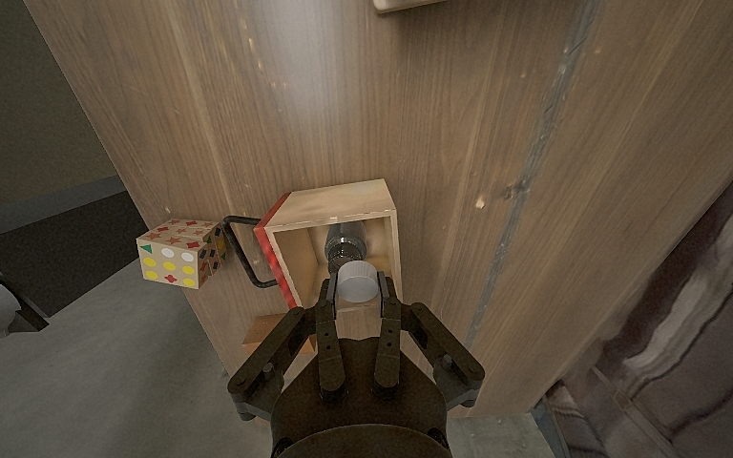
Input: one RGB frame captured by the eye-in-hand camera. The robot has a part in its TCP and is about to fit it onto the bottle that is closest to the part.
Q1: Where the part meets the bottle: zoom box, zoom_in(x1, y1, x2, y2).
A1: zoom_in(300, 220, 400, 320)
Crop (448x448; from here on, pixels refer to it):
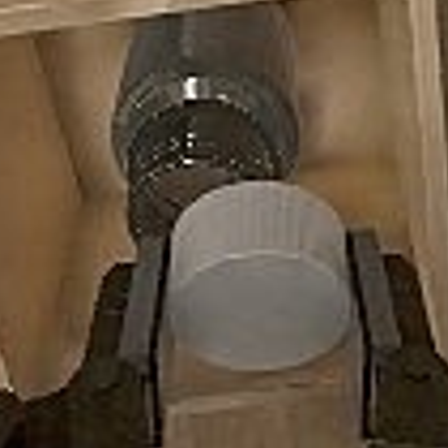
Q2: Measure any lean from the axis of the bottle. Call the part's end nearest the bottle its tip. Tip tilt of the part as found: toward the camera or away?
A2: As found, the tip is tilted 7.7° toward the camera.
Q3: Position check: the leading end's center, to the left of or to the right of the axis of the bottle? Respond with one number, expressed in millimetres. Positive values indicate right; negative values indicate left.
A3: +12.6
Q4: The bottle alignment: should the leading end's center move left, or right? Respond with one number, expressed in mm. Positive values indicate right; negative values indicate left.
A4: -12.6
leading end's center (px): (259, 243)
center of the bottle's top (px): (200, 220)
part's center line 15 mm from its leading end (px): (260, 301)
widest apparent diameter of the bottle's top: 151 px
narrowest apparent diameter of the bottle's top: 119 px
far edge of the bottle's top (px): (199, 278)
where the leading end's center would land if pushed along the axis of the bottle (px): (258, 220)
